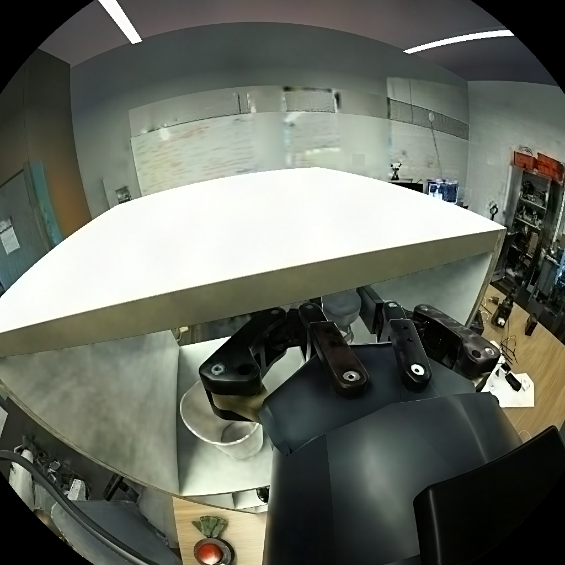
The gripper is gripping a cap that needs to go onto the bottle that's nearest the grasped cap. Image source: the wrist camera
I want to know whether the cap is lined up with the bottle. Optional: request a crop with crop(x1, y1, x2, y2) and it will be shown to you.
crop(280, 270, 380, 370)
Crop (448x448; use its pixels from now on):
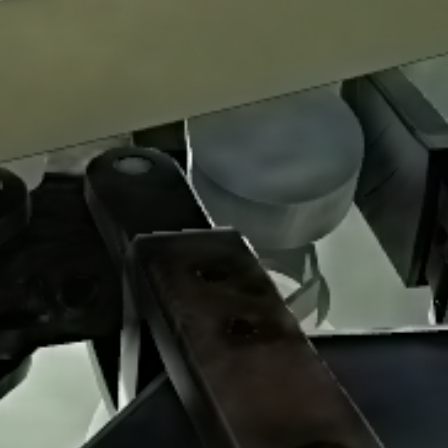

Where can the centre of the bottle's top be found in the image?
(258, 262)

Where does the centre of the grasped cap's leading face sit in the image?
(268, 180)

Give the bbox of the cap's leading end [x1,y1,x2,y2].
[181, 117, 353, 250]

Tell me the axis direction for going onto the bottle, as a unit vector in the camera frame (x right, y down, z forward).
[0.08, 0.84, 0.53]

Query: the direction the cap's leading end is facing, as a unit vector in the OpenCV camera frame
[0.07, 0.73, 0.68]

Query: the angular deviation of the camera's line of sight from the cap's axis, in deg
41°

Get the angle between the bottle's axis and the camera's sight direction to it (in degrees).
46°

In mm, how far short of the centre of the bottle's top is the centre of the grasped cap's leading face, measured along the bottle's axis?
22.4 mm

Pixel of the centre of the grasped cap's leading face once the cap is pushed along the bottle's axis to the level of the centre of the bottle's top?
(258, 280)

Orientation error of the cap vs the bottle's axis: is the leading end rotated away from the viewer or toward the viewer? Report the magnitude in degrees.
away, 10°

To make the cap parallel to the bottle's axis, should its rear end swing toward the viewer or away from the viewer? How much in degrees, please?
away, 10°

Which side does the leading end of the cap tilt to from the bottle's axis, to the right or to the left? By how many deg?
left, 3°

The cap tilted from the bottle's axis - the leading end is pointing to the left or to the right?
left

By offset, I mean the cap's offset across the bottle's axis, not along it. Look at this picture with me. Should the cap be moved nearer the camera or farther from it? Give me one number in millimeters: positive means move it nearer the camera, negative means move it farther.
-4.5 mm

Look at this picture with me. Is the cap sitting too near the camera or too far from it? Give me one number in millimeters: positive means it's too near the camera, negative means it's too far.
+4.5 mm
